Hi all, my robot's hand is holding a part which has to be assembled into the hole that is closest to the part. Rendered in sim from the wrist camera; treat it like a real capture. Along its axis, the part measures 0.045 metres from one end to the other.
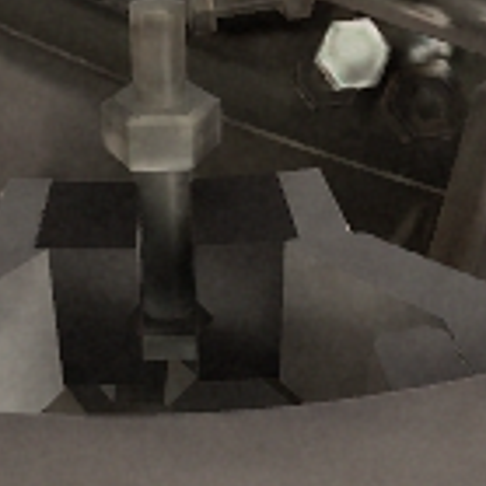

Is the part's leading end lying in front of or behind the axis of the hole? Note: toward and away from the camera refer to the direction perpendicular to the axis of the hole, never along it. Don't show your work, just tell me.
behind

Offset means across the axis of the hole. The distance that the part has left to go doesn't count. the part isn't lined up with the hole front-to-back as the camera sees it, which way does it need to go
forward, toward the camera

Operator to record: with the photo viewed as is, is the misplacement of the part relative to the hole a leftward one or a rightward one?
Rightward

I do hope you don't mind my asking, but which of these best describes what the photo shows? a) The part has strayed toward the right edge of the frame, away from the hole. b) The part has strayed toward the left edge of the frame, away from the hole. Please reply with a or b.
a

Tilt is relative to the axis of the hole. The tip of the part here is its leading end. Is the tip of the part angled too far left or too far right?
Too far right

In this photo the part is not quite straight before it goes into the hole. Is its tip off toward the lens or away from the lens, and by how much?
Away from the lens, 7°
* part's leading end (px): (169, 334)
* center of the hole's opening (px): (142, 374)
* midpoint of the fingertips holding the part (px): (165, 224)
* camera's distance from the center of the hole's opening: 10.2 cm
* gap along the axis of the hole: 4 mm
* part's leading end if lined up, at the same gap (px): (144, 347)
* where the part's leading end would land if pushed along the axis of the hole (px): (166, 360)
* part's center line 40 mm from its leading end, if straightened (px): (195, 30)
